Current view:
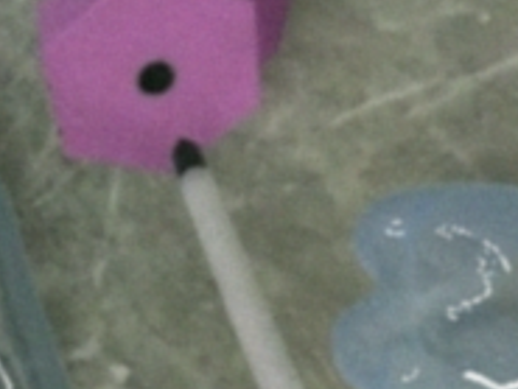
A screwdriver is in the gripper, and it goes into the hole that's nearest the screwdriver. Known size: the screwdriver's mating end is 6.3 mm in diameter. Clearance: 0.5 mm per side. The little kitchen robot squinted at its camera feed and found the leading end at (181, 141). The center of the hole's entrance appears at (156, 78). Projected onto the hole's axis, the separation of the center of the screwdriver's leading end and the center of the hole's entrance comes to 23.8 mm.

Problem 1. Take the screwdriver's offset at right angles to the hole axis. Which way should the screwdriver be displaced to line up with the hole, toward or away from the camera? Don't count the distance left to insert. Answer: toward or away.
toward
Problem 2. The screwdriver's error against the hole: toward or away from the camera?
Away
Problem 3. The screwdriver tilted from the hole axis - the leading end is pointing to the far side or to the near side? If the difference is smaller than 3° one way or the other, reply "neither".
Near side
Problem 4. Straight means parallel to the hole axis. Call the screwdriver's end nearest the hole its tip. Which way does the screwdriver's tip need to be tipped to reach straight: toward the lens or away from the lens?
Away from the lens, by 5°.
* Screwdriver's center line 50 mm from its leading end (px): (260, 337)
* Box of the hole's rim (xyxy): [138, 62, 173, 94]
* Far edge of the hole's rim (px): (161, 92)
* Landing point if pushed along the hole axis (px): (160, 85)
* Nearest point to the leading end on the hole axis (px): (176, 134)
